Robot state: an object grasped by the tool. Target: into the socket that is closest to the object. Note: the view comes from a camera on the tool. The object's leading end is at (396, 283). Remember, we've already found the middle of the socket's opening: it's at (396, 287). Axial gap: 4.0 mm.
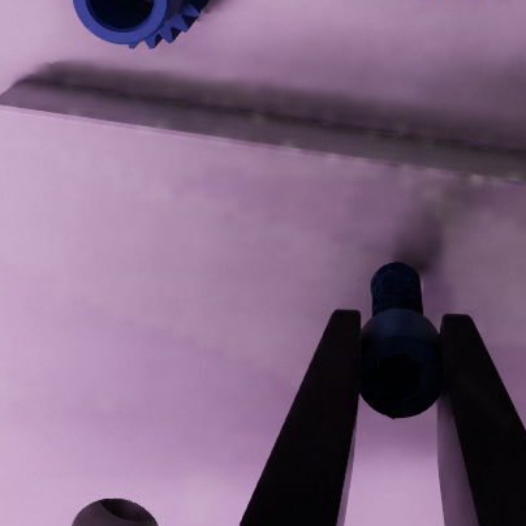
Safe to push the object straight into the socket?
No. Tilt the object's rear end 3° away from the viewer, pivoting on its leading end. Shift the object 3.0 mm away from the viewer. Then guide it straight in.
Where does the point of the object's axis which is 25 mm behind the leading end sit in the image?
(398, 363)
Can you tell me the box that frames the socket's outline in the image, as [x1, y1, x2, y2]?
[371, 263, 422, 310]
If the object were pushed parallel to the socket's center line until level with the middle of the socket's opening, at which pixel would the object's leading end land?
(395, 271)
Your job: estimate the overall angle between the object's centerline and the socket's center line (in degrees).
3°
